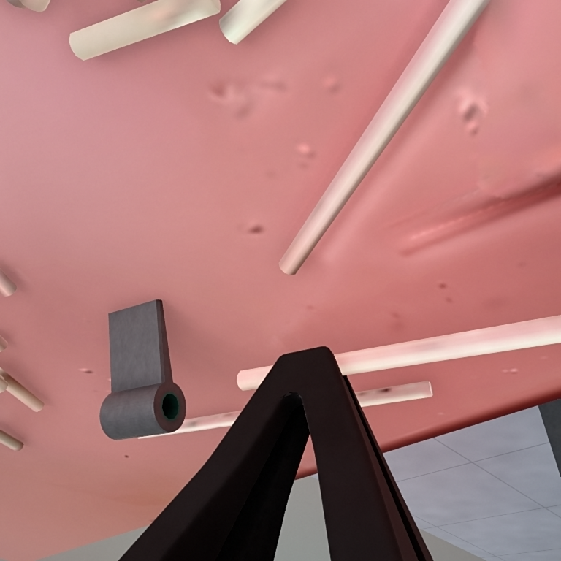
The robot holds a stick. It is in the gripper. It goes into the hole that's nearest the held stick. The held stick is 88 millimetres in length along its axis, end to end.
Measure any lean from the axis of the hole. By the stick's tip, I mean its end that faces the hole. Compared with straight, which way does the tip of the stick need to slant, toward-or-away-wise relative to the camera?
Toward the camera
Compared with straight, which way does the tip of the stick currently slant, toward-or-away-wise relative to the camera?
Away from the camera
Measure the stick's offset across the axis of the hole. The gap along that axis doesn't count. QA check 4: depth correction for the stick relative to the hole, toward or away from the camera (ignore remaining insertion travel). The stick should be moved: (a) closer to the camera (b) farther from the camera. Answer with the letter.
a
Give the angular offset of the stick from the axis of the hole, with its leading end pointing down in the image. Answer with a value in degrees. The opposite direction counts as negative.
-1
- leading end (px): (241, 380)
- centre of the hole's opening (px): (170, 406)
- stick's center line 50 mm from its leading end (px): (418, 351)
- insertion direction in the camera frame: [-0.89, 0.24, 0.39]
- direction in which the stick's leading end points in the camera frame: [-0.87, 0.23, 0.43]
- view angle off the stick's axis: 57°
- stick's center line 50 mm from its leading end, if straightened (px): (419, 348)
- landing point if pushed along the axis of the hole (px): (173, 393)
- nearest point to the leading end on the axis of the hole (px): (239, 394)
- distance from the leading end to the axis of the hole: 4.3 mm
